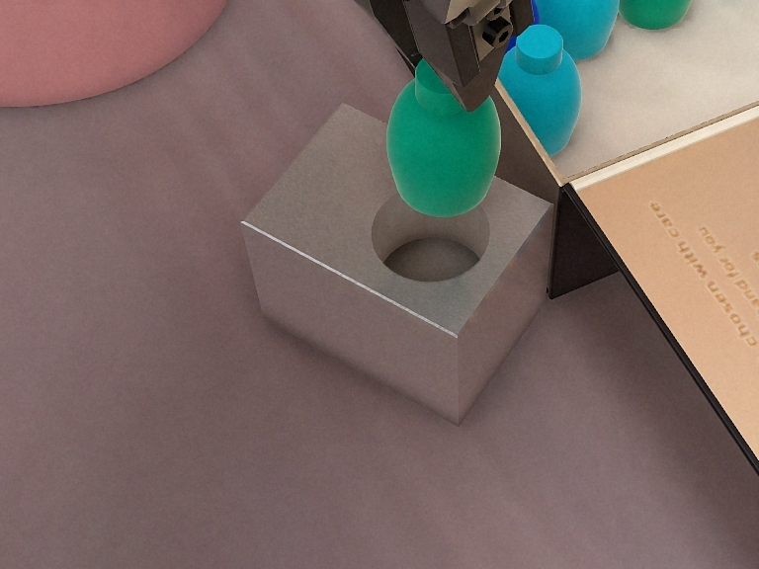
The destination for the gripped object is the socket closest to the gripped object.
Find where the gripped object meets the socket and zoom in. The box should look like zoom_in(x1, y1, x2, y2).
zoom_in(260, 50, 540, 330)
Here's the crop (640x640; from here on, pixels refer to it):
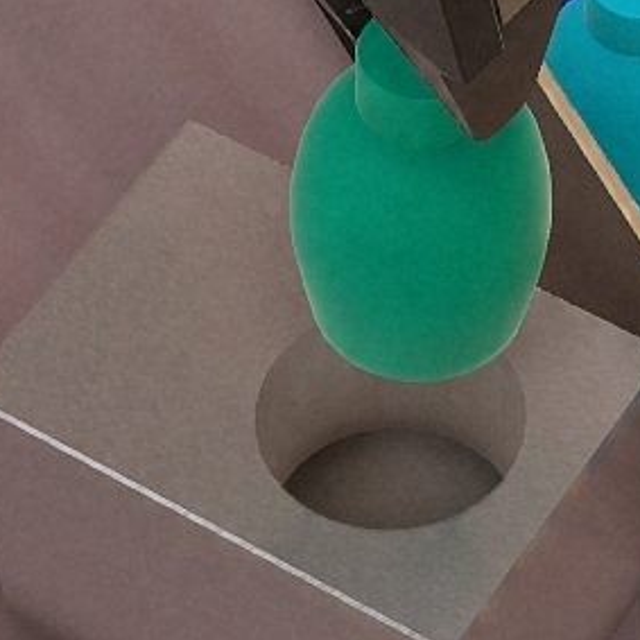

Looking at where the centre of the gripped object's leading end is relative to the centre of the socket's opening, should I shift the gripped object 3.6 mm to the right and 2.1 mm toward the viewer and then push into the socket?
Not yet. That move goes the wrong way. Shift the gripped object 3.6 mm to the left and 2.1 mm toward the viewer. Then slide it straight in.

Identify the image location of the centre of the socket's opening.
(390, 415)

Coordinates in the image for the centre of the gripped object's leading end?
(419, 299)

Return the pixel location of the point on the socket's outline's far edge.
(386, 306)

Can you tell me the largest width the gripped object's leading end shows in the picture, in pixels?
216 px

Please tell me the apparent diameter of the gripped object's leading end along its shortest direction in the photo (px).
173 px

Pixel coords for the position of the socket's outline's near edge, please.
(393, 530)

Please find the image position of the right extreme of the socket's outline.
(526, 411)

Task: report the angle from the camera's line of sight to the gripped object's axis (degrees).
36°

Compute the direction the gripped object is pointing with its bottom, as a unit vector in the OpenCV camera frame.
[0.03, 0.53, 0.85]

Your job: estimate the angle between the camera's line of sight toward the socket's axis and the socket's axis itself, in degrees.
35°

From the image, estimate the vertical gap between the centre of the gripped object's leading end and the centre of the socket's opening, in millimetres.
18.7 mm

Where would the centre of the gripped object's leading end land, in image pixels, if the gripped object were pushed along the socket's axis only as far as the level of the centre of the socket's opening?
(421, 399)
